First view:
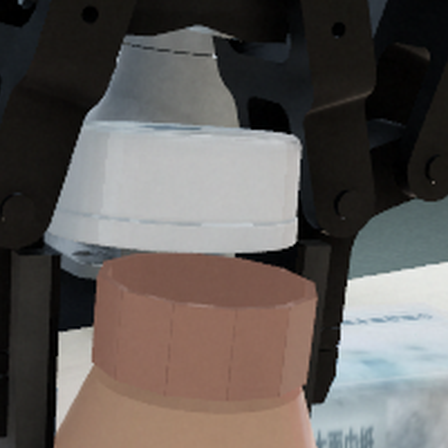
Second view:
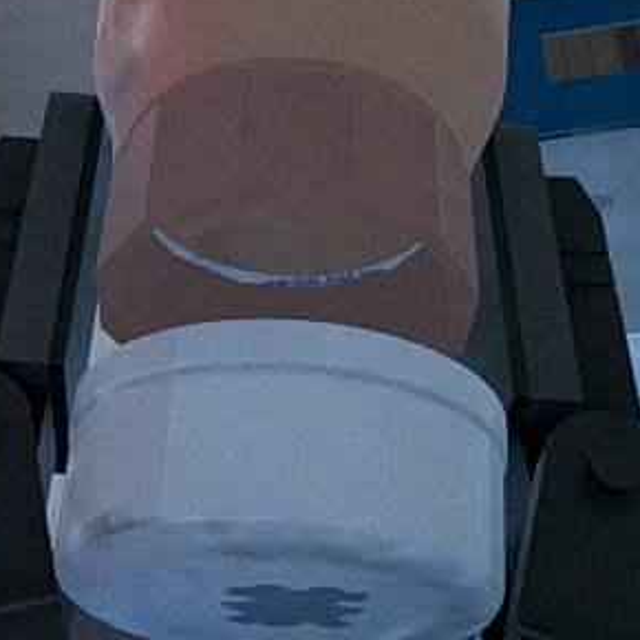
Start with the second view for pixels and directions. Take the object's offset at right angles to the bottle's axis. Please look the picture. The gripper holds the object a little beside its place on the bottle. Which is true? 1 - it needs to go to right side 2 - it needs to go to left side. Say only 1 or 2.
2

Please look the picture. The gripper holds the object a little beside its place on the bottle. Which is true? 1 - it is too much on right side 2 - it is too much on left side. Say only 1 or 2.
1

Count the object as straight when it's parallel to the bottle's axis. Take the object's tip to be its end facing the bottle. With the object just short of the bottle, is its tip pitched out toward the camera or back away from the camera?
Out toward the camera

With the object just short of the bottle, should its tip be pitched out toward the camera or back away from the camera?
Back away from the camera

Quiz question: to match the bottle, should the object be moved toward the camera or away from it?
Toward it

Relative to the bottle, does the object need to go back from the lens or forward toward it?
Forward toward the lens, 11.4 mm.
